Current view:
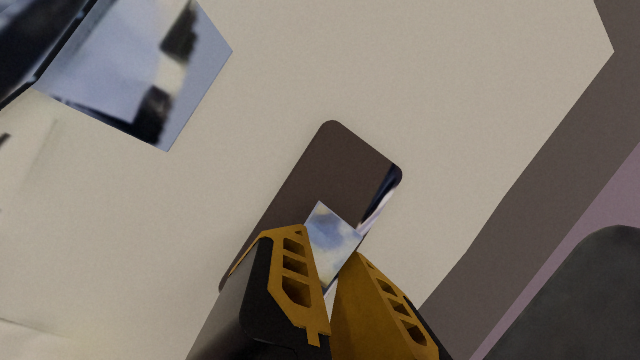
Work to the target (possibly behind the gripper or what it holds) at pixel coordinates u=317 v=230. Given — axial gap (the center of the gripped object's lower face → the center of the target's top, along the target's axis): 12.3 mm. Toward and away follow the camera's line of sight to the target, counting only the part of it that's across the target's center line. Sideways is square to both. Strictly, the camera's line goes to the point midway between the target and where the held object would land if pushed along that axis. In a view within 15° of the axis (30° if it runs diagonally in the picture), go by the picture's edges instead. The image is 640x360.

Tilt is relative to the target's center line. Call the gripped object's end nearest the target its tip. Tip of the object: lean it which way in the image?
Left
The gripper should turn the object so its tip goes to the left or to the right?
So the tip goes to the left.
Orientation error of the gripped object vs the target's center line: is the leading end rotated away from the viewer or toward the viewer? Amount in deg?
2° toward
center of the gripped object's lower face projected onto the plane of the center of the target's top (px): (317, 235)
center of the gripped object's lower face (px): (322, 244)
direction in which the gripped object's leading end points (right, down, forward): [-0.18, -0.28, 0.94]
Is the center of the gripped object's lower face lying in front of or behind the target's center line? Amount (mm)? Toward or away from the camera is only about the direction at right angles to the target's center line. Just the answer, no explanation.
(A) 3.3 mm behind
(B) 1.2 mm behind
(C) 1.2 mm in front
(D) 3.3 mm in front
A
